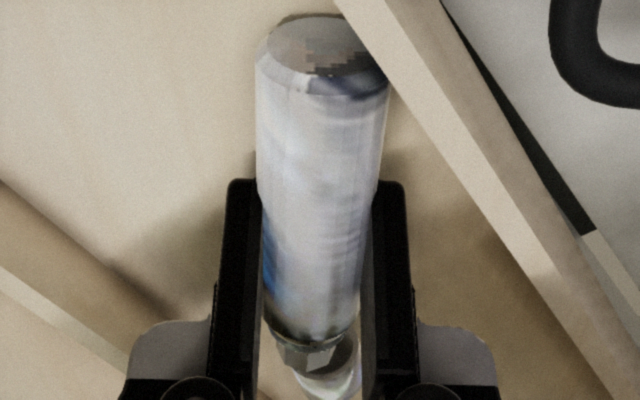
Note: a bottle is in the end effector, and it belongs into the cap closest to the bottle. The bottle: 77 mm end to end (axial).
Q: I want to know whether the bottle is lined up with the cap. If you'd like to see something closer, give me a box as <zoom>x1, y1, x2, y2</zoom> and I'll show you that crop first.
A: <zoom>170, 150, 420, 400</zoom>
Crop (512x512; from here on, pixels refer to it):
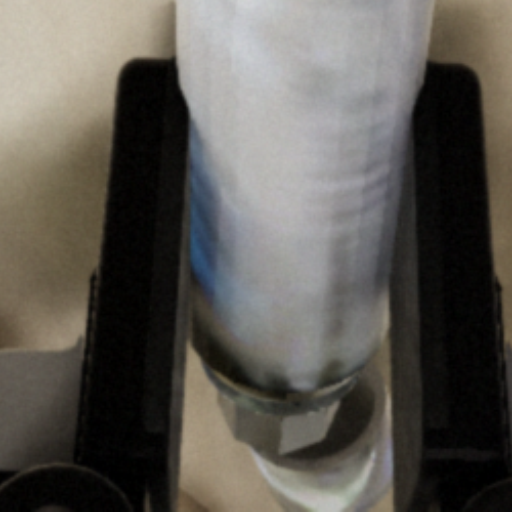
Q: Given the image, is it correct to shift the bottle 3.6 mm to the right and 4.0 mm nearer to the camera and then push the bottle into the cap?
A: Not yet. That move goes the wrong way. Swing the bottle's tail end 15° to the left, pivoting on its leading end. Shift the bottle 3.6 mm to the right and 4.0 mm further from the camera. Then guide it straight in.
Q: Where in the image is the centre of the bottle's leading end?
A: (278, 403)
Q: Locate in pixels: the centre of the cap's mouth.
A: (312, 403)
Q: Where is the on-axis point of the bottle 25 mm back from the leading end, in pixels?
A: (288, 251)
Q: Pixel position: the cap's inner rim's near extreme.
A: (332, 455)
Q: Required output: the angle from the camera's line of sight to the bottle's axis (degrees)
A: 36
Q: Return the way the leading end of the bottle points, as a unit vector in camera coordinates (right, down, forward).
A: [-0.05, 0.74, 0.67]
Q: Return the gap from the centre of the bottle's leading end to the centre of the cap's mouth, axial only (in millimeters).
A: 8.4
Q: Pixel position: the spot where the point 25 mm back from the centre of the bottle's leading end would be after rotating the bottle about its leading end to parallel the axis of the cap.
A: (224, 267)
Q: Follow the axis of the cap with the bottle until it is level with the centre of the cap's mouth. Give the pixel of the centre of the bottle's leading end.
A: (293, 442)
